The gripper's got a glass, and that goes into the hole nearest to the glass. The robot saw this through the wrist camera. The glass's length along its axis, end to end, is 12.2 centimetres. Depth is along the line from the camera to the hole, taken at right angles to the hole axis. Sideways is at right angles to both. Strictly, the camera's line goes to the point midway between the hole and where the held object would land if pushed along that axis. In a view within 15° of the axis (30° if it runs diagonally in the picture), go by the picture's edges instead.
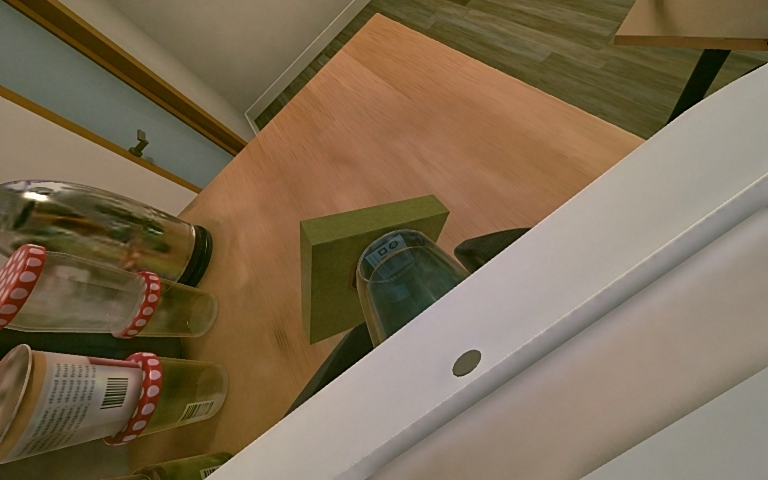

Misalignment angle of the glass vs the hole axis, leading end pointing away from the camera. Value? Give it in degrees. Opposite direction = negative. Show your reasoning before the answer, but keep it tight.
If it were straight, the glass would be seen about 60° from end-on
It's seen about 55° from end-on
Its tail end leans 60 - 55 = 5° toward the camera, so its leading end points away from the camera
So: 5
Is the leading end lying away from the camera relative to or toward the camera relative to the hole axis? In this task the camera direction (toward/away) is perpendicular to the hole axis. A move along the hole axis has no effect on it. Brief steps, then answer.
Leading end at (390, 257), hole at (389, 264)
Gap along the axis ≈ 4.3 mm
Pushed straight in, it lands at (386, 252)
Its miss has a component of 11.8 px toward the camera
Scale that way ≈ 0.74 px/mm
Offset = 11.8 / 0.74 = 15.9 mm
So: toward
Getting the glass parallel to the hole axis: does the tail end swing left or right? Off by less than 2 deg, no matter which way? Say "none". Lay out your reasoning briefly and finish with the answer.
Leading end at (390, 257)
30 mm back along its center line: (413, 292)
If it were straight, that would be at (415, 293)
The difference has a component of 1.0 px left
At about 1.7 px/mm, that's 1.0 / 1.7 = 0.6 mm
Its tail end leans asin(0.6 / 30) = 1° that way, so its leading end points right
So: none
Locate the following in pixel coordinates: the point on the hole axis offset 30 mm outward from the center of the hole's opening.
(412, 298)
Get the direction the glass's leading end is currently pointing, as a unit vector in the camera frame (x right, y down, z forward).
[-0.44, -0.64, 0.62]
